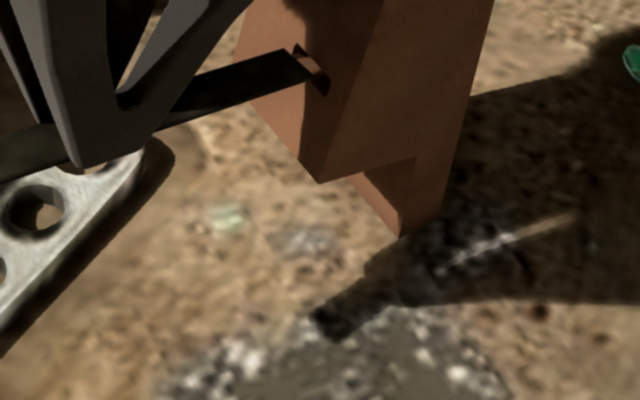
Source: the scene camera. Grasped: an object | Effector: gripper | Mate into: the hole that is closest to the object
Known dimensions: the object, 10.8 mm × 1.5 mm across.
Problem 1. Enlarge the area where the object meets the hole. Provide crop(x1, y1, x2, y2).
crop(90, 0, 400, 310)
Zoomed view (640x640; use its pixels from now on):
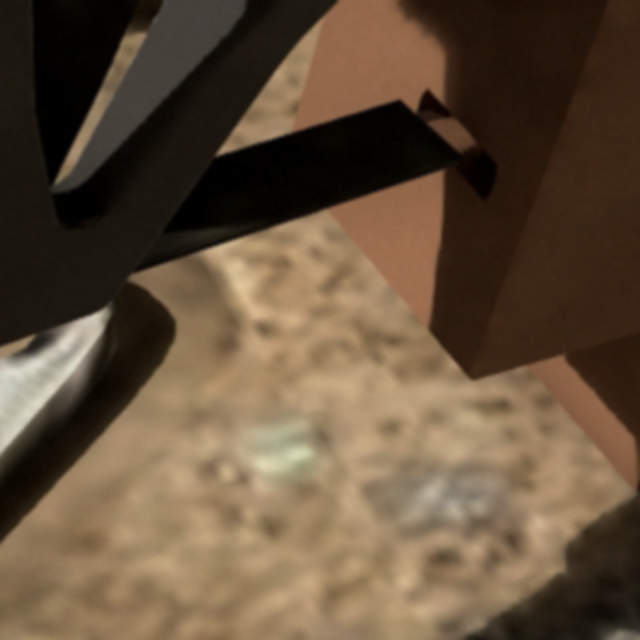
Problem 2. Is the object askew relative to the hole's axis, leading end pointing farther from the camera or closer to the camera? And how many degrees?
Farther, 2.3°
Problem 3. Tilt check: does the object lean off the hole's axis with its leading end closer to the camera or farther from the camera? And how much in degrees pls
Farther, 2.3°
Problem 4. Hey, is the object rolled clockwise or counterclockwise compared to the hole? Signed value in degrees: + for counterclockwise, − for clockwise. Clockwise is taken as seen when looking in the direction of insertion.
2.4
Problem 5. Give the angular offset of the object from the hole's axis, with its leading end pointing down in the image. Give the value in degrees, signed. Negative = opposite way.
-4.4
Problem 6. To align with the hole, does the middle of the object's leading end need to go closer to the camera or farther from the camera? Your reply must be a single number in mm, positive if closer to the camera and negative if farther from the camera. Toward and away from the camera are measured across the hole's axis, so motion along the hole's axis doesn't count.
-5.5
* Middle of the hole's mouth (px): (455,144)
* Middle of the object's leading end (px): (431,130)
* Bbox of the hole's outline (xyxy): [413, 84, 500, 204]
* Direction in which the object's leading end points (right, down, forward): [0.74, -0.31, 0.60]
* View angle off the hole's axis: 53.9°
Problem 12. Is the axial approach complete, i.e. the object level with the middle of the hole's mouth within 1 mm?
No
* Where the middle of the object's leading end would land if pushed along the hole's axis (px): (482,119)
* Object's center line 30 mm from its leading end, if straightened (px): (186,184)
